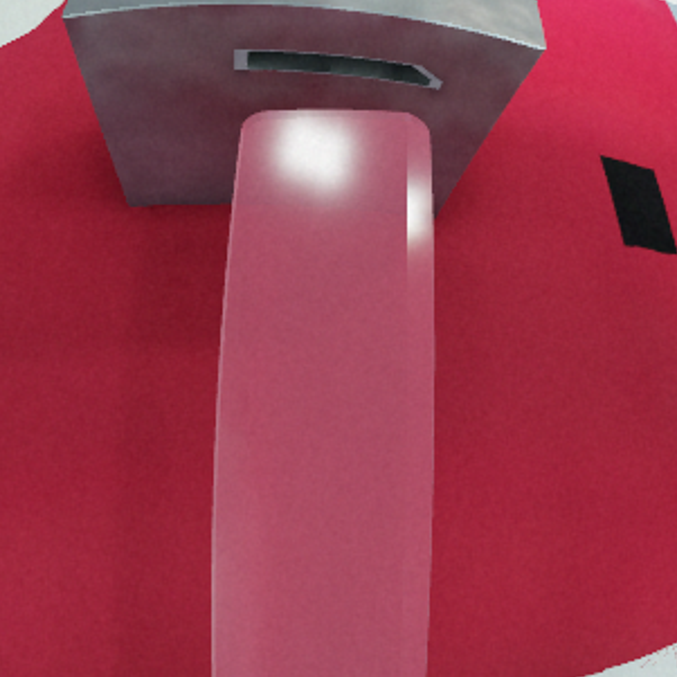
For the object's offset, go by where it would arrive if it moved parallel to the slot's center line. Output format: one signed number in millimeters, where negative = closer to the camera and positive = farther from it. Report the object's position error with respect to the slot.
-3.2
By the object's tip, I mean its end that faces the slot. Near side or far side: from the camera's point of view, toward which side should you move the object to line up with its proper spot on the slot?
Far side
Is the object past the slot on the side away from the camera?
No
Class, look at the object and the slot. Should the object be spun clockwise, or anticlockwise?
clockwise
